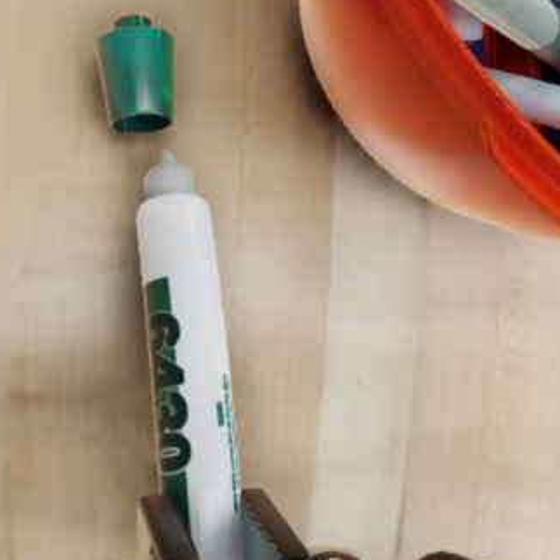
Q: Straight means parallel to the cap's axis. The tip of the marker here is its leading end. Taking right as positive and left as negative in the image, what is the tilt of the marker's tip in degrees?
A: -2°
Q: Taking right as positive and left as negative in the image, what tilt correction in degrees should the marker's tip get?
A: 2°
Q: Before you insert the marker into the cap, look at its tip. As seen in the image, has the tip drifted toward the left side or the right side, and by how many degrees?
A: The left side, 2 degrees
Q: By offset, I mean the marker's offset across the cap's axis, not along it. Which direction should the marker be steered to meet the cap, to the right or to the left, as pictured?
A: It should be steered to the left.
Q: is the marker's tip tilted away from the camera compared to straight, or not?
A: yes
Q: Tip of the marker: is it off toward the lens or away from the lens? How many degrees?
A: Away from the lens, 10°
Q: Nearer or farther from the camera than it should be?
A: farther
